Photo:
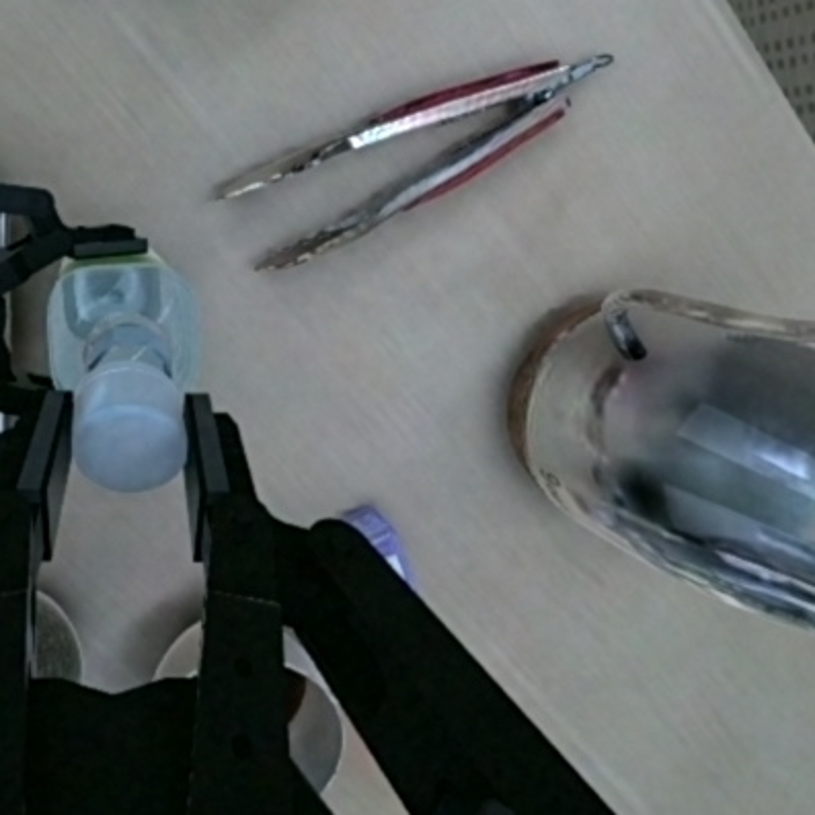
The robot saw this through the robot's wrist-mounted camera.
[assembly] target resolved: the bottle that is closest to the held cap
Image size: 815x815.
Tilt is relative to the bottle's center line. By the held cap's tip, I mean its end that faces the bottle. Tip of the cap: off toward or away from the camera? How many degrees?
Toward, 17°

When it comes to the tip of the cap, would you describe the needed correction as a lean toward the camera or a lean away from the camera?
Away
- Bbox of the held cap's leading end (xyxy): [73, 359, 179, 442]
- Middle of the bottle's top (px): (130, 380)
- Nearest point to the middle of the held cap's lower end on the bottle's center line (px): (130, 388)

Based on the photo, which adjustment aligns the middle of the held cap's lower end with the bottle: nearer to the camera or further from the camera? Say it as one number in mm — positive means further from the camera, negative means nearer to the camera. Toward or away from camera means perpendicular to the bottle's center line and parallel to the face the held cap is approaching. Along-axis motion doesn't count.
-4.7
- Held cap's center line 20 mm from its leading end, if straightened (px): (125, 435)
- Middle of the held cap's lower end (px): (126, 402)
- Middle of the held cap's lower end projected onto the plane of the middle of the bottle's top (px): (127, 395)
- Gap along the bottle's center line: 5.7 mm
